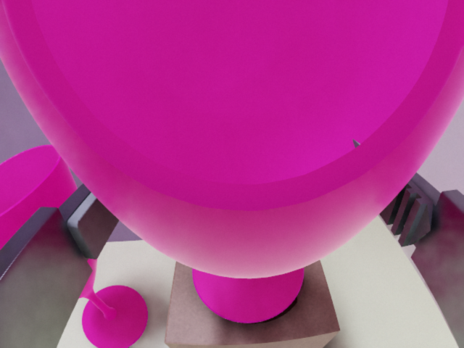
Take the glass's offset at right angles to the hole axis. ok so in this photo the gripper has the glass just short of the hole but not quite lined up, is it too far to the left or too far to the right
too far to the left

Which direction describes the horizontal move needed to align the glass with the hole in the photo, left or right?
Right

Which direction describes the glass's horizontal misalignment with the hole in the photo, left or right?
Left

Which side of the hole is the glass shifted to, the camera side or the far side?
The camera side, 3.3 mm.

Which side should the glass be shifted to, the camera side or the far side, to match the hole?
The far side, 3.3 mm.

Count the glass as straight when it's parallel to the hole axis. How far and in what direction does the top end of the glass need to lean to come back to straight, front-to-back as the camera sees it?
15.4° away from the camera

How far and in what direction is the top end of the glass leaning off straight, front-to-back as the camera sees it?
15.4° toward the camera

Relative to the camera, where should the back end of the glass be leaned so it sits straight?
Away from the camera
